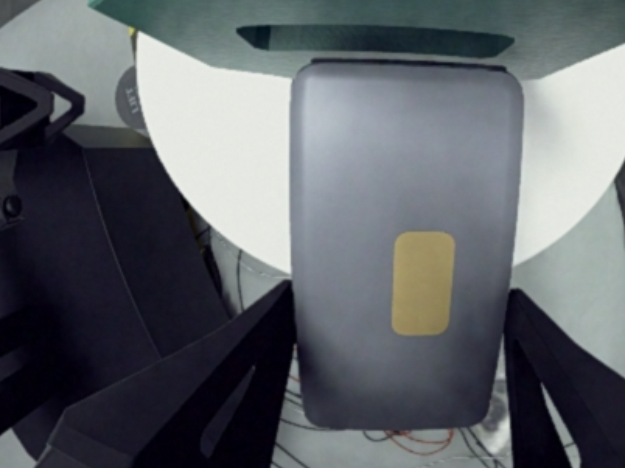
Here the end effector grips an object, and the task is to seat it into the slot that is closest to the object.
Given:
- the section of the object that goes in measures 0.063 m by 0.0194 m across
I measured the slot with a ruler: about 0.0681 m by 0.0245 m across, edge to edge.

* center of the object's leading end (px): (408, 63)
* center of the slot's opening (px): (374, 40)
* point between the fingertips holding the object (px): (401, 301)
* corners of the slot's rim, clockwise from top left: (228, 26), (521, 37), (492, 59), (258, 51)
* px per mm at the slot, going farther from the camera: 1.1
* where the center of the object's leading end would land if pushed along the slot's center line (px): (409, 51)
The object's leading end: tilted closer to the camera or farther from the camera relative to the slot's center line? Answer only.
closer
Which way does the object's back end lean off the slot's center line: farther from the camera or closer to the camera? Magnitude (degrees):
4 deg farther
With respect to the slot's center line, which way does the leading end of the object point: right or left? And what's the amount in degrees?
1 deg left
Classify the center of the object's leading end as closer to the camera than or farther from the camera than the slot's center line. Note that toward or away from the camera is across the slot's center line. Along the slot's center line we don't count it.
farther
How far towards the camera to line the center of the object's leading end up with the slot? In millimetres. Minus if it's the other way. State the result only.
10
